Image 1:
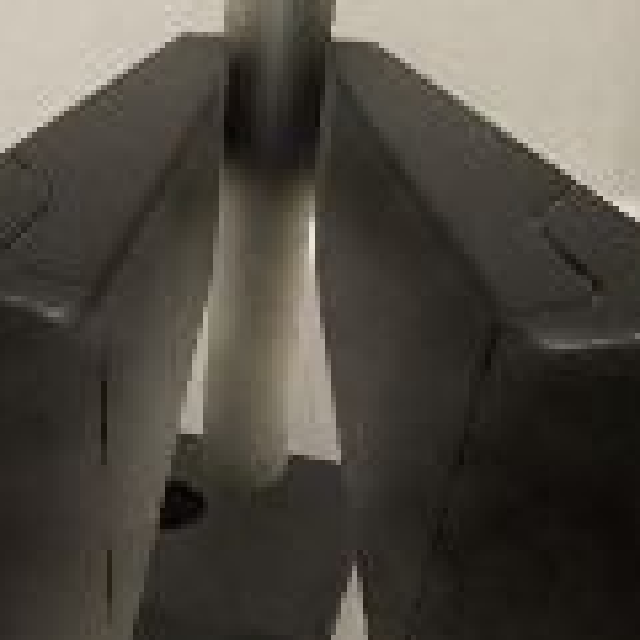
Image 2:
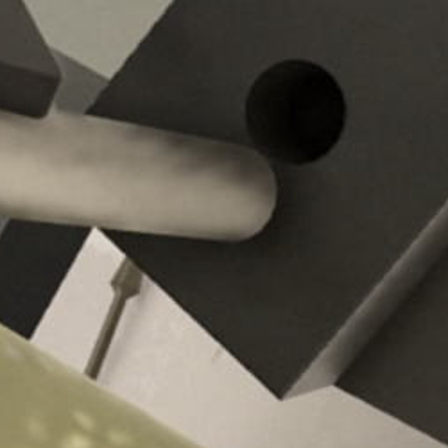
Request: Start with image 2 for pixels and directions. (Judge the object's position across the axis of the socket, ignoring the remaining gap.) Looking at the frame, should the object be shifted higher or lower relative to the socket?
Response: Higher
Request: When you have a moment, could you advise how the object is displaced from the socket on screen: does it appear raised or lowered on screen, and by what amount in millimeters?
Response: Lowered, 8.3 mm
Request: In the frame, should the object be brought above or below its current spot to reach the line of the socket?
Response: Above
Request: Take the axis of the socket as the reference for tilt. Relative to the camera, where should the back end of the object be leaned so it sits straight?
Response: Toward the camera
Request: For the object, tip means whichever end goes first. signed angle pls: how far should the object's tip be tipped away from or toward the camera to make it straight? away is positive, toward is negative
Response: +8.9°
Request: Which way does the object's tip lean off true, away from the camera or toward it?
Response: Toward
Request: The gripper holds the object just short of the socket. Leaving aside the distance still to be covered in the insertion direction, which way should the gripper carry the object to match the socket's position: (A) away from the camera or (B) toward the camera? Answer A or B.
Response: B
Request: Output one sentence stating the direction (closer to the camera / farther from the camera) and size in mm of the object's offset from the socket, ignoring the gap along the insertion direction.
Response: The object is 3.5 mm farther from the camera.
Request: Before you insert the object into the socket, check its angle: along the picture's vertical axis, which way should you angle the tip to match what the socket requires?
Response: Up
